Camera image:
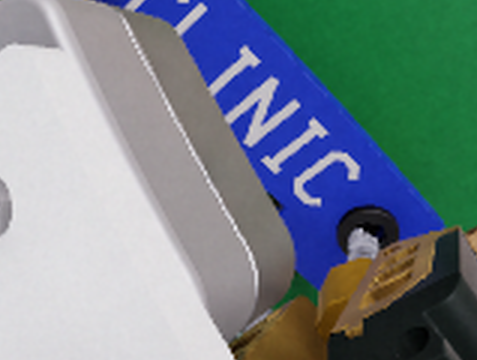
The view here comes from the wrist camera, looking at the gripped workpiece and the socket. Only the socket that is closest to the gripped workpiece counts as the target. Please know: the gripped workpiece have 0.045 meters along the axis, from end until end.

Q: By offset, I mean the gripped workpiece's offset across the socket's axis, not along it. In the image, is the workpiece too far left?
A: Yes
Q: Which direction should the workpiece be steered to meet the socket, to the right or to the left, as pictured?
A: It should be steered to the right.
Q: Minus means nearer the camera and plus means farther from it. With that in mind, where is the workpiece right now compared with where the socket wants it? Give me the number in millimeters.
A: -14.0 mm
